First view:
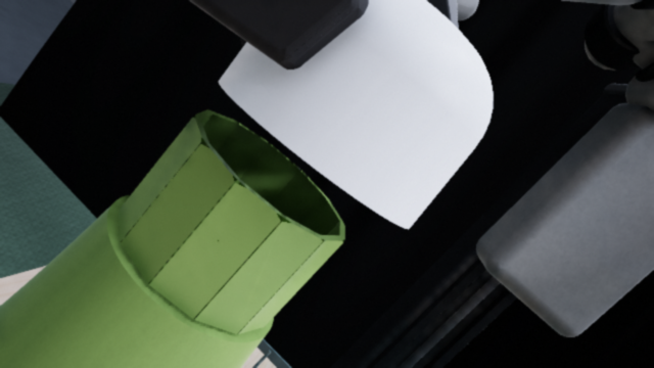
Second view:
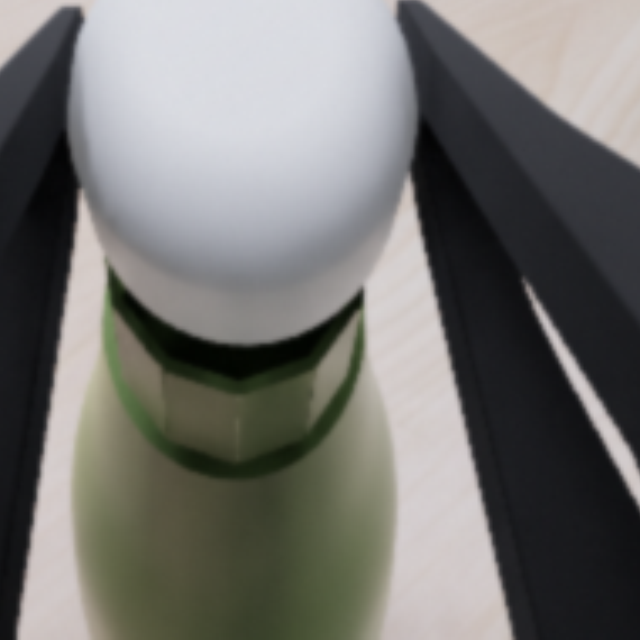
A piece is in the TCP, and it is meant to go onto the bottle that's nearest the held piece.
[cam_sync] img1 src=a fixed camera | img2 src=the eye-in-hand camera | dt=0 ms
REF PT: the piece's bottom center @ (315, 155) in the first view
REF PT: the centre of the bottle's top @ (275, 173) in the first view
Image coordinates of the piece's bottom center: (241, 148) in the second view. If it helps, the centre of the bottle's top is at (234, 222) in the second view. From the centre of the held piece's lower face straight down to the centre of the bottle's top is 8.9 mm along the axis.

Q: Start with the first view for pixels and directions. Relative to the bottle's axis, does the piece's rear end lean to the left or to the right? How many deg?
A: Left, 4 deg
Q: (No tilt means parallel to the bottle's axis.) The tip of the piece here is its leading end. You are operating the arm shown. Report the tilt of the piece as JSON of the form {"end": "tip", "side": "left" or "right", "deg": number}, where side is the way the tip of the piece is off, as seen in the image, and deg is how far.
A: {"end": "tip", "side": "right", "deg": 4}
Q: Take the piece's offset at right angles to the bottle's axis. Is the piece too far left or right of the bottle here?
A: right
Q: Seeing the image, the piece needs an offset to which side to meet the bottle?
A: The left
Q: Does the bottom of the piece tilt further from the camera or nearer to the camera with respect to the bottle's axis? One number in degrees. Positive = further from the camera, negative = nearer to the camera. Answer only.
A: -5
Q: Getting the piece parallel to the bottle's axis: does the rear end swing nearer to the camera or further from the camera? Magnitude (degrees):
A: Nearer, 5 deg
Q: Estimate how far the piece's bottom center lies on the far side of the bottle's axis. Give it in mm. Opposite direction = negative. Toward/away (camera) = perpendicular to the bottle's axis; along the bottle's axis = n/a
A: -4.2
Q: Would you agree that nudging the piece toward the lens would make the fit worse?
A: Yes
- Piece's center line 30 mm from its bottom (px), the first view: (417, 20)
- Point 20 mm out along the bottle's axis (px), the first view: (342, 95)
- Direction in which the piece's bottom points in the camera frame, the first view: [-0.60, 0.79, 0.13]
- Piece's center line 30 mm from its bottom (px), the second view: (242, 39)
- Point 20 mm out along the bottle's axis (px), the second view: (237, 144)
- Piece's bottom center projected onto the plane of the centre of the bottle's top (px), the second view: (240, 181)
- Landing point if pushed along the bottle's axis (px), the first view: (285, 189)
